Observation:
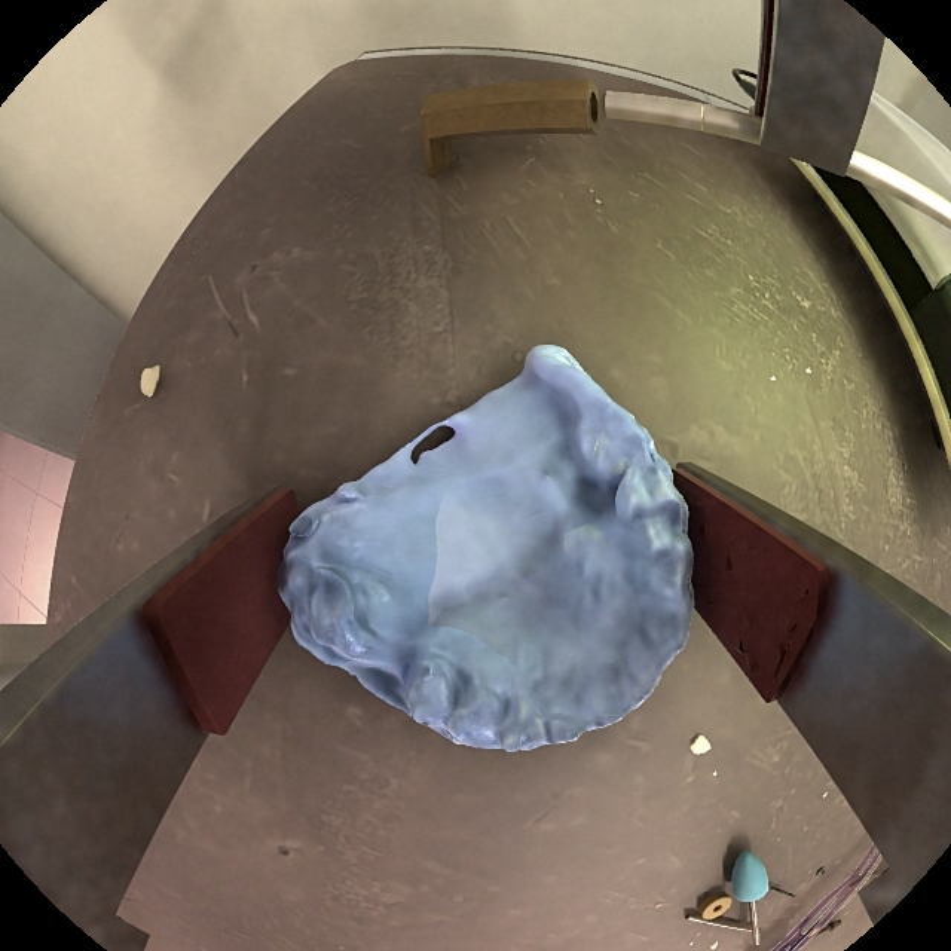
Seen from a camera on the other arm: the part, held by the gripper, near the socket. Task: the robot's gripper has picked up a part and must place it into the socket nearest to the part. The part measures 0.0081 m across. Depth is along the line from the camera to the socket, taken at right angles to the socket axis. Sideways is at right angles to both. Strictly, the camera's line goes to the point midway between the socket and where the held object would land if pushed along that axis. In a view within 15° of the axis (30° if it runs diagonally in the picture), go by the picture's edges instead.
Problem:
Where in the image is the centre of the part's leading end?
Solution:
(604, 104)
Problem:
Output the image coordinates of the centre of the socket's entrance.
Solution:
(594, 107)
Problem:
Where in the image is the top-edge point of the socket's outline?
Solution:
(593, 91)
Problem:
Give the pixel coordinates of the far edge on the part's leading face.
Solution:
(607, 104)
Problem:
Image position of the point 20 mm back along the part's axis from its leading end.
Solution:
(681, 113)
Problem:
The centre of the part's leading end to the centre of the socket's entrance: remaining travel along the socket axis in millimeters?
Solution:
4 mm
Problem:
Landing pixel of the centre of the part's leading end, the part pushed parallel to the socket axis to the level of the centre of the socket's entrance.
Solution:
(589, 103)
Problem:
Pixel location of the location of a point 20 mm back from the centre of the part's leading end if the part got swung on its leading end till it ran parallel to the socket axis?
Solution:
(681, 111)
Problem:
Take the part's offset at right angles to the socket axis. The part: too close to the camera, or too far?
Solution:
Too close
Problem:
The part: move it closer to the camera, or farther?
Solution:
Farther
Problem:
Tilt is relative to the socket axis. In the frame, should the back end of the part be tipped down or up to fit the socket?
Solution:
up
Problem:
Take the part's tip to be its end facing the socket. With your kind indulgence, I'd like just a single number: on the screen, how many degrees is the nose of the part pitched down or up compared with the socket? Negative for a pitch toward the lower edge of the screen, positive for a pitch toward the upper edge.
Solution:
+2°
